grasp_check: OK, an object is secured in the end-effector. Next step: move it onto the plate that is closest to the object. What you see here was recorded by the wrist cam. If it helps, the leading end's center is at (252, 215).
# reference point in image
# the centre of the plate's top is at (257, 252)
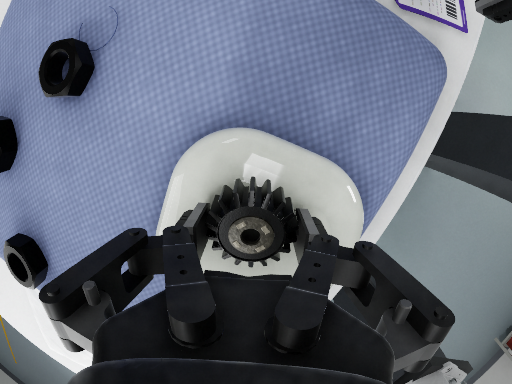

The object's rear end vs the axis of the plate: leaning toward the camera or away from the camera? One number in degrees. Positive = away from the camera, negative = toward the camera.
+10
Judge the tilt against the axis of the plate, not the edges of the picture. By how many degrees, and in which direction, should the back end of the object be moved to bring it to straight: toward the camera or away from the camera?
10°, toward the camera
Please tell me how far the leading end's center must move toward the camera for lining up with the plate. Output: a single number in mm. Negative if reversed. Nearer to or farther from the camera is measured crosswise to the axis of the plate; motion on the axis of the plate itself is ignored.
-28.8
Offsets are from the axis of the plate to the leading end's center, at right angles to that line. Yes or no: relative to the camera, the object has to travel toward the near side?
No
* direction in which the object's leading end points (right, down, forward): [0.02, -0.45, 0.89]
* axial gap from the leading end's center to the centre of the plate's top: 4.9 mm
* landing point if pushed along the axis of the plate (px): (252, 212)
